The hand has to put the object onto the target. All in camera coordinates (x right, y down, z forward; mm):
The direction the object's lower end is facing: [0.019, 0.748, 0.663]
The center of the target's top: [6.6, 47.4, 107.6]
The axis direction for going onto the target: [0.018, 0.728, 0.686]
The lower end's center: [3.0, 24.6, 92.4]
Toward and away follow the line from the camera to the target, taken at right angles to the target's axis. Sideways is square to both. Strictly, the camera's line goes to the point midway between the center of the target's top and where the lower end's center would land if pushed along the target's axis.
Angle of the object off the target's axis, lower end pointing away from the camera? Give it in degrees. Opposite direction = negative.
-2
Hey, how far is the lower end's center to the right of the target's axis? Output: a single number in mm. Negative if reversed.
-3.4
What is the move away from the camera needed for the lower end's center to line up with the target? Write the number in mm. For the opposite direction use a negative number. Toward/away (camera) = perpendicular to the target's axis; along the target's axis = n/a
-4.3
